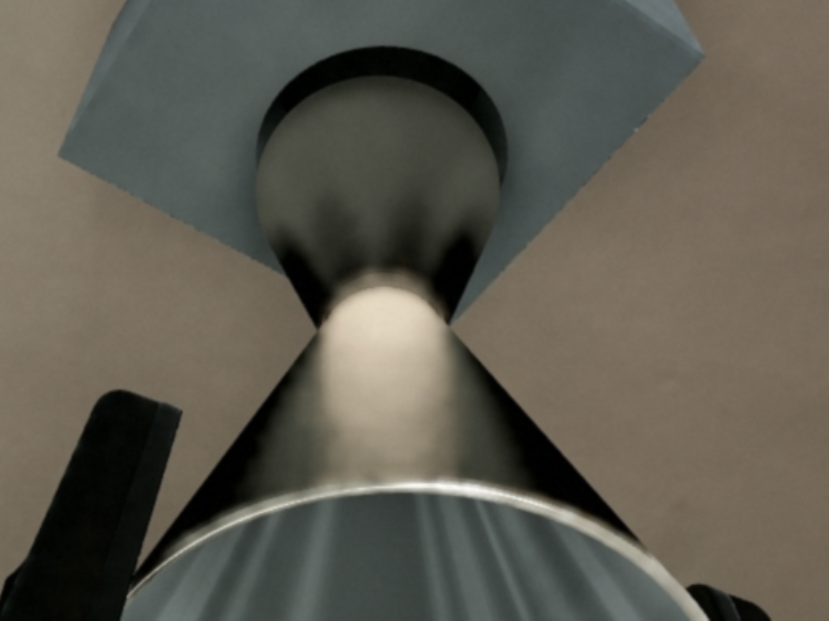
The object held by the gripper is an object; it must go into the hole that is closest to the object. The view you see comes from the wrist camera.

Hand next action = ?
Swing the object's tail end 12.9° away from the viewer, pivoting on its leading end. Shift the object 0.9 mm to the right and 3.3 mm toward the viewer. Then push it straight in.
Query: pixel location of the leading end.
[377, 193]
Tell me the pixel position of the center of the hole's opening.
[381, 161]
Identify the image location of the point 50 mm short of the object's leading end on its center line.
[382, 333]
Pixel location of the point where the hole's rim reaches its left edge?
[256, 166]
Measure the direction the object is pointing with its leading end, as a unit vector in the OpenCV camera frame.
[0.03, -0.38, 0.92]
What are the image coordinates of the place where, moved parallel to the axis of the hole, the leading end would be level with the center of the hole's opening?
[376, 178]
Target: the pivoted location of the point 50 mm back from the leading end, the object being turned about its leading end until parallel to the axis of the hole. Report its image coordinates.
[384, 408]
